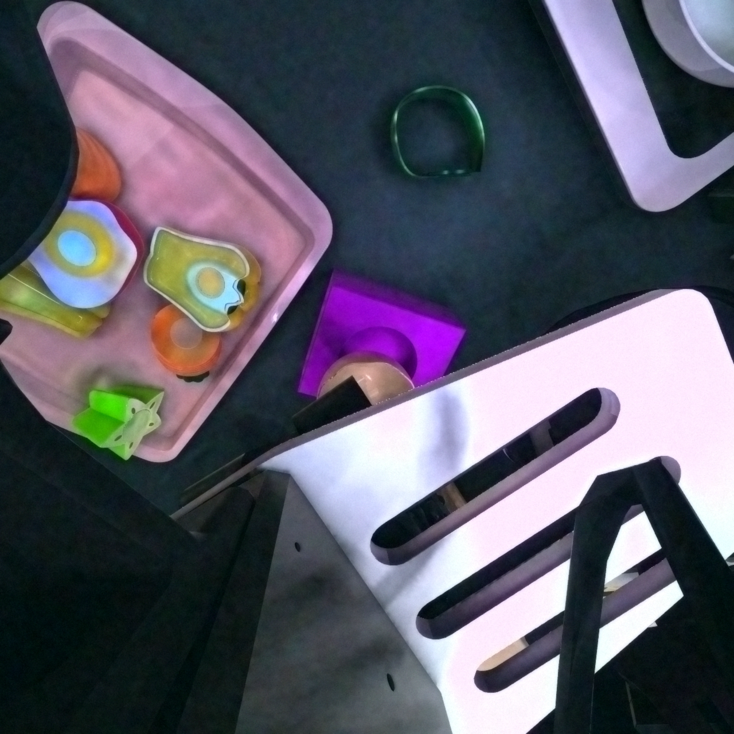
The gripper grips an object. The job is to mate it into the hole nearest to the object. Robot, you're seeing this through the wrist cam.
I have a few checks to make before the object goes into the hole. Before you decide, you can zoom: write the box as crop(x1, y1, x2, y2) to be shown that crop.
crop(280, 250, 450, 420)
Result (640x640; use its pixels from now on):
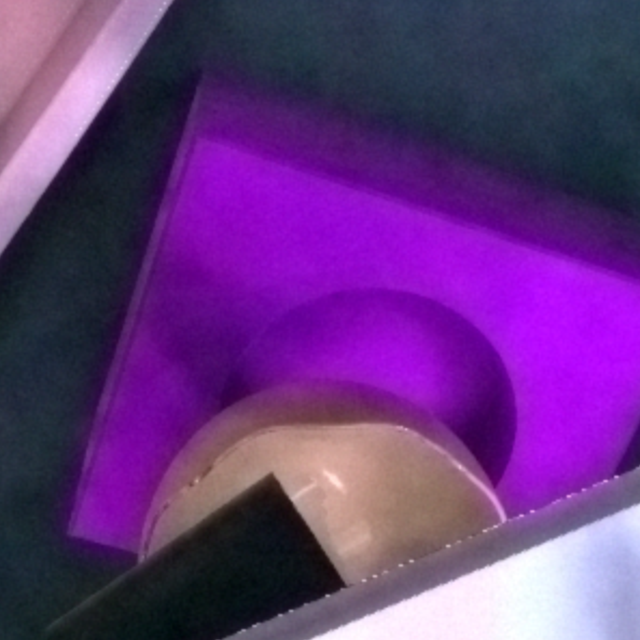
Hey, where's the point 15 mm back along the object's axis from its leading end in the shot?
(319, 527)
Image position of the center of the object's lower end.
(311, 469)
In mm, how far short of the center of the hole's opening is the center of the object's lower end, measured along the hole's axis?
17 mm
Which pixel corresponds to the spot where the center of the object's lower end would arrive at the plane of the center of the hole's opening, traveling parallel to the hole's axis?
(307, 416)
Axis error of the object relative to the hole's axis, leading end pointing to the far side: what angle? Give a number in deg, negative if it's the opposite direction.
-1
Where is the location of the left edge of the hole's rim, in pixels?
(218, 449)
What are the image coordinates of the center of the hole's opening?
(367, 430)
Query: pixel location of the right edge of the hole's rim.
(516, 410)
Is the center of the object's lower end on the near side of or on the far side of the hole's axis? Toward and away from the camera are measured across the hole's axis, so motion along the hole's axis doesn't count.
Near side
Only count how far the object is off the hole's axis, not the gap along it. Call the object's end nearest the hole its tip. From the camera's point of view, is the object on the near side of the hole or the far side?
The near side.
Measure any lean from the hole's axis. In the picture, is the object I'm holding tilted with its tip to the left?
Yes
